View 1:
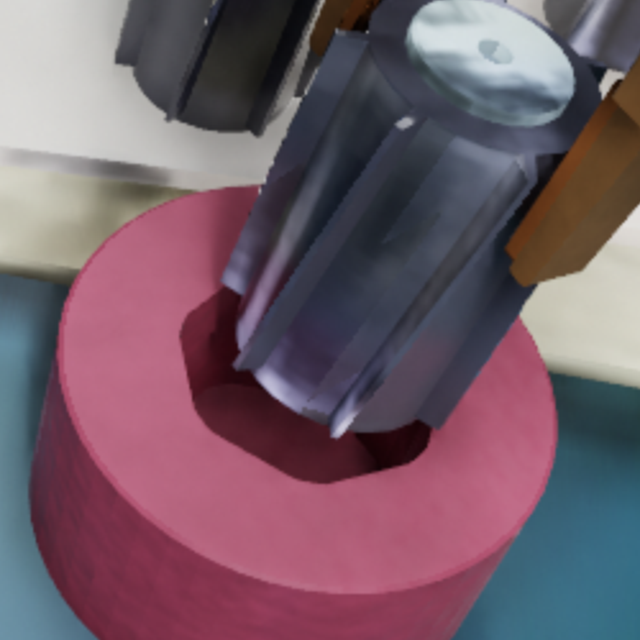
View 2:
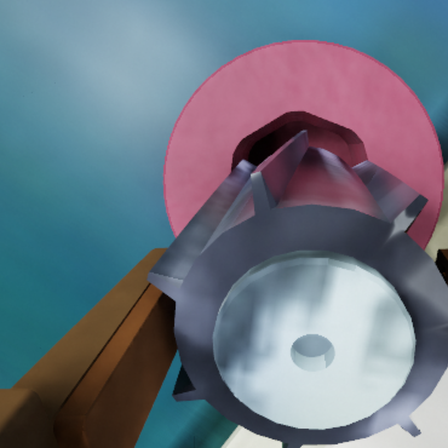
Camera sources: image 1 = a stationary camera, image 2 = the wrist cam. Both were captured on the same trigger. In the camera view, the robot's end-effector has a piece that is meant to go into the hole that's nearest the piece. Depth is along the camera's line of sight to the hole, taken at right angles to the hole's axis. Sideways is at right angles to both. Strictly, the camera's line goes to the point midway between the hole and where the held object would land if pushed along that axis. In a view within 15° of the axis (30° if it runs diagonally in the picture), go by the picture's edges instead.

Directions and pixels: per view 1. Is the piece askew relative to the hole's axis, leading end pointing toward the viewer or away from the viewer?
Toward

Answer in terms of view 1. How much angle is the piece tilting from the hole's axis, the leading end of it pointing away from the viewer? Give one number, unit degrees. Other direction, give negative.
-5.6

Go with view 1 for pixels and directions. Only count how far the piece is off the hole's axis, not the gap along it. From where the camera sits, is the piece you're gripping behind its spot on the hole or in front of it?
Behind

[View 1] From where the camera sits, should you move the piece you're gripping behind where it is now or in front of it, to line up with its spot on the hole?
In front

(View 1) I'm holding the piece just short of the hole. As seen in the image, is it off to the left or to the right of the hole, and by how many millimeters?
To the right, 2.8 mm

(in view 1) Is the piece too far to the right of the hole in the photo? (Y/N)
Y

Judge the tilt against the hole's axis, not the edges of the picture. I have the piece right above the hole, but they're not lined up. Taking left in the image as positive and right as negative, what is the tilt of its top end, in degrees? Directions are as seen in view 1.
-4.1°

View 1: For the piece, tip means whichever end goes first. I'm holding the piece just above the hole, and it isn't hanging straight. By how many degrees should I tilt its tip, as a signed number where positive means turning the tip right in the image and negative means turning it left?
4.1°

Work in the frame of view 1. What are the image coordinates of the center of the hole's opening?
(312, 369)

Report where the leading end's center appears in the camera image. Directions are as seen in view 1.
(337, 348)

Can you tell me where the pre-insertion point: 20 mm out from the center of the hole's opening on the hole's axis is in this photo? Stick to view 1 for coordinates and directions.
(340, 300)

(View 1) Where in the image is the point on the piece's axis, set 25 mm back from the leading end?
(387, 254)

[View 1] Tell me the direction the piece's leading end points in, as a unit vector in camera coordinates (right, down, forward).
[-0.28, 0.63, 0.72]

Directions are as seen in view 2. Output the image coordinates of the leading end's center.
(303, 206)

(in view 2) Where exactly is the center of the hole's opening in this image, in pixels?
(300, 188)

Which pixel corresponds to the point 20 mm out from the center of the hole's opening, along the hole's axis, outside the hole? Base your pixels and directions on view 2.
(300, 196)

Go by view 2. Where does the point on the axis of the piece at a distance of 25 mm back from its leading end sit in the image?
(304, 233)

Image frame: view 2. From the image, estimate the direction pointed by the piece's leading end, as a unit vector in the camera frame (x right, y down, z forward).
[0.05, -0.28, 0.96]

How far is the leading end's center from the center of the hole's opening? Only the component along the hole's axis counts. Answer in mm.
2.5 mm

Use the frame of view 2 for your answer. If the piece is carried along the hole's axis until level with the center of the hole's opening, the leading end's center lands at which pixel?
(303, 205)

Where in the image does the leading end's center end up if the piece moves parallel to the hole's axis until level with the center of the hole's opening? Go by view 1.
(334, 356)
